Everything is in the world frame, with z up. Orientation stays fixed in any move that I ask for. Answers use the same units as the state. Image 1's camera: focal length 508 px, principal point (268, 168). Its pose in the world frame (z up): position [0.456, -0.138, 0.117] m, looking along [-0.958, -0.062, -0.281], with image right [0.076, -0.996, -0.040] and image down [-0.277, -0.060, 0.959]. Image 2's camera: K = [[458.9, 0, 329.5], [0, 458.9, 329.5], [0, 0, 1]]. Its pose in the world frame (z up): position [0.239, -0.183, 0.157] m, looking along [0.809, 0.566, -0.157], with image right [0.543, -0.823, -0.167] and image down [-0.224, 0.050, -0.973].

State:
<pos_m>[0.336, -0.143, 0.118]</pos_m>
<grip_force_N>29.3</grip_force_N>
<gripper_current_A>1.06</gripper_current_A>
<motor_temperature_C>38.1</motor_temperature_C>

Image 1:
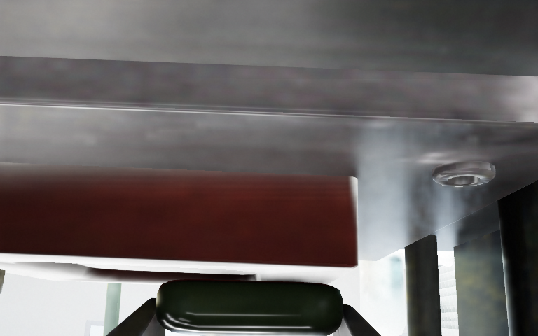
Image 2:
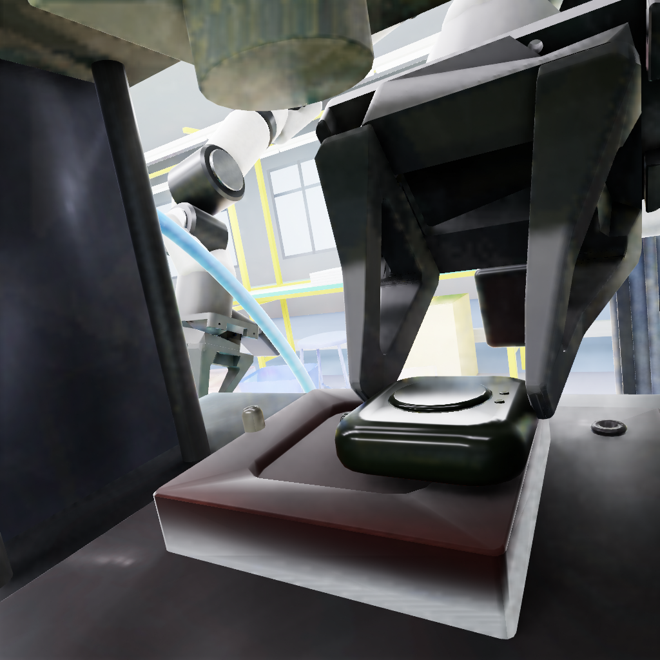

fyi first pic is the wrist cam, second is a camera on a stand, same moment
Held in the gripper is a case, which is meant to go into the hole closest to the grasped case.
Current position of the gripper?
[0.336, -0.143, 0.118]
